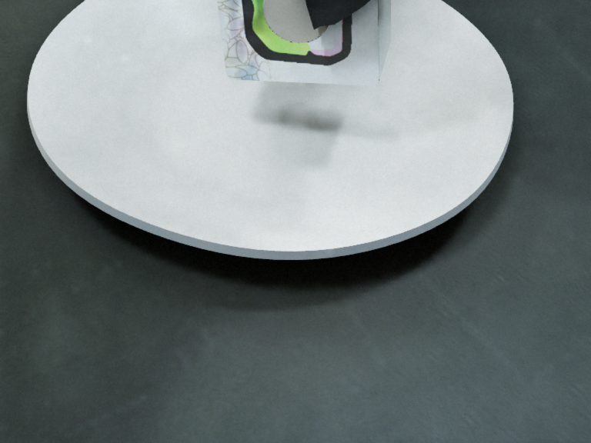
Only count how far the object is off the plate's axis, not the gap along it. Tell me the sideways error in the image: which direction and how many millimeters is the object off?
Right, 8.7 mm
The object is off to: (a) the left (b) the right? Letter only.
b
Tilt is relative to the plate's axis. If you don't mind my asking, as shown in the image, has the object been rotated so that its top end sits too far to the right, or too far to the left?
Its top end sits 8° too far to the left.
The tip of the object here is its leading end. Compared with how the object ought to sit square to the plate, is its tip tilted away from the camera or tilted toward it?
Toward it
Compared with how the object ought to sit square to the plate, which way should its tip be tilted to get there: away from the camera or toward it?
Away from the camera
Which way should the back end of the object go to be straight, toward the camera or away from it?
Toward the camera, by 8°.
